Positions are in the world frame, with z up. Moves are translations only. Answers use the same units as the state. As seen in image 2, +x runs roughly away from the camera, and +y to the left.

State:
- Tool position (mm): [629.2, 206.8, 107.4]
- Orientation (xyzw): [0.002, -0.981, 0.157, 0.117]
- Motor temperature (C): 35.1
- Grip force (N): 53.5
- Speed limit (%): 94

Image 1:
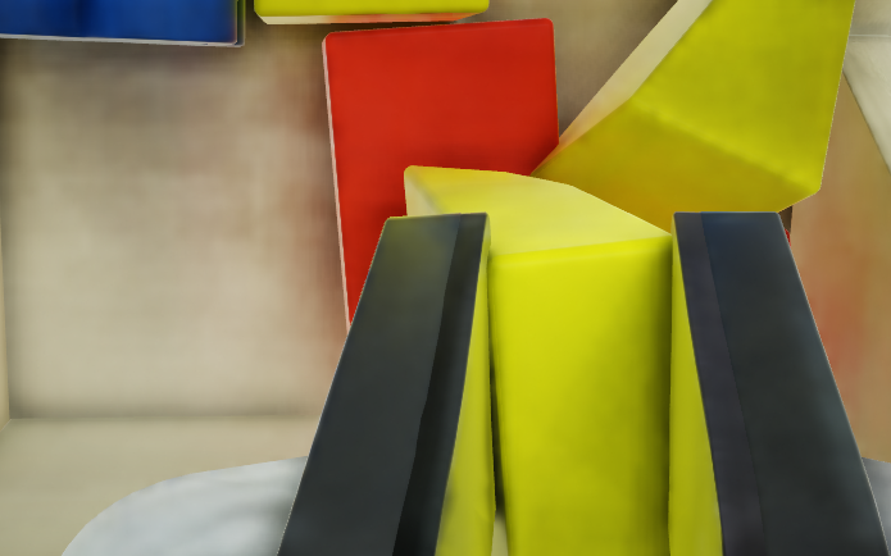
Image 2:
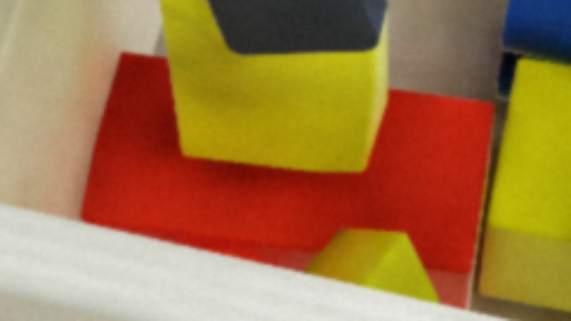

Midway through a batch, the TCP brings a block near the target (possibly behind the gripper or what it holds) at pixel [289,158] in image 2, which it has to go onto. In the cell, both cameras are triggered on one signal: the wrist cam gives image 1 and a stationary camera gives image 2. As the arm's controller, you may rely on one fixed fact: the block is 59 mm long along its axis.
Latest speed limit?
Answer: 94%

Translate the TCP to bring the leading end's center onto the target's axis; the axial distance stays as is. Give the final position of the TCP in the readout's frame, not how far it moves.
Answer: [629.4, 206.2, 107.4]
